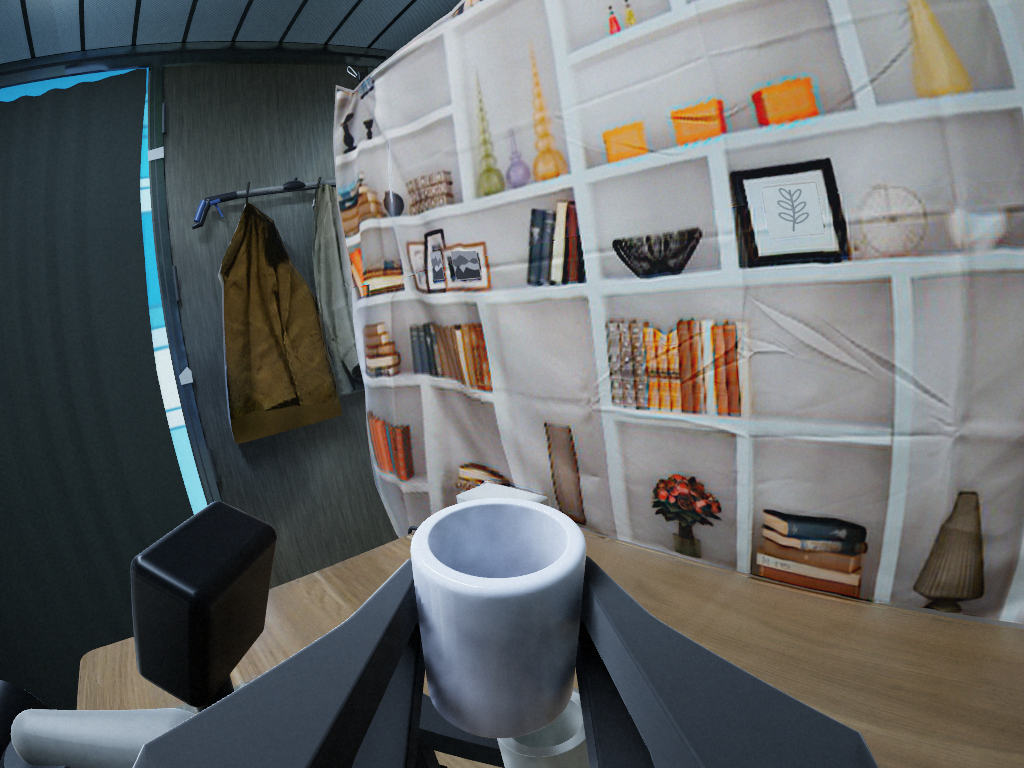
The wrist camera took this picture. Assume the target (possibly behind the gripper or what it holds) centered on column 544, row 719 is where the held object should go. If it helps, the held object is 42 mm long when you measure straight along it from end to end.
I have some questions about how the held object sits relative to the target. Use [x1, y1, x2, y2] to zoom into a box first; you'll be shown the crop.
[310, 408, 670, 768]
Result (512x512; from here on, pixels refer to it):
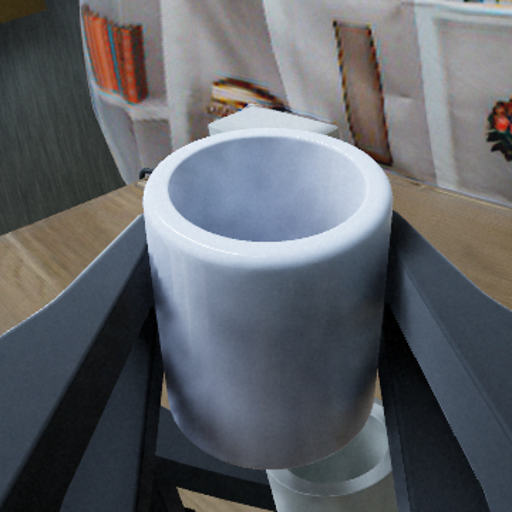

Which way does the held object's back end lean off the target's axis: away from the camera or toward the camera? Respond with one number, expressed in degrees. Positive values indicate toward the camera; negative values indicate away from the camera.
7.4

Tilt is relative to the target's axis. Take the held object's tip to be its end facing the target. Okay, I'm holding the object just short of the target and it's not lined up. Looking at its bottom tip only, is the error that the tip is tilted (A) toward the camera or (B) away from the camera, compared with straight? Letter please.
B

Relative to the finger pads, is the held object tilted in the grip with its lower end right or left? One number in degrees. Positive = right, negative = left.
0.1

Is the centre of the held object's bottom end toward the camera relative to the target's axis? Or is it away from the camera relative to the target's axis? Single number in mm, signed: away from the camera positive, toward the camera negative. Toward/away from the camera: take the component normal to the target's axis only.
-4.0

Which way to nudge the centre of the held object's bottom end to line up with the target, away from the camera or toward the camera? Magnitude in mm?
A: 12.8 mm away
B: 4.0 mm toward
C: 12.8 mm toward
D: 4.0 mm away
D

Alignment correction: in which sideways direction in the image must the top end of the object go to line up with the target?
Left

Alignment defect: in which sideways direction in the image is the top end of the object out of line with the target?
Right

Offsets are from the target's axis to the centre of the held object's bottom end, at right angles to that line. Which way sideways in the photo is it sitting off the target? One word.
left
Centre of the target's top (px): (333, 443)
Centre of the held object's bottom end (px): (271, 393)
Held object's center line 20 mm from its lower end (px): (269, 306)
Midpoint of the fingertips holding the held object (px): (268, 242)
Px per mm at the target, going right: 5.6
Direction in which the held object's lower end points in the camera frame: [0.00, 0.96, 0.27]
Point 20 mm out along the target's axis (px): (319, 364)
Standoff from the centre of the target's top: 19.0 mm
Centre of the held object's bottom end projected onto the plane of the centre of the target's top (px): (288, 467)
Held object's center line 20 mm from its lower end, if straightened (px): (249, 298)
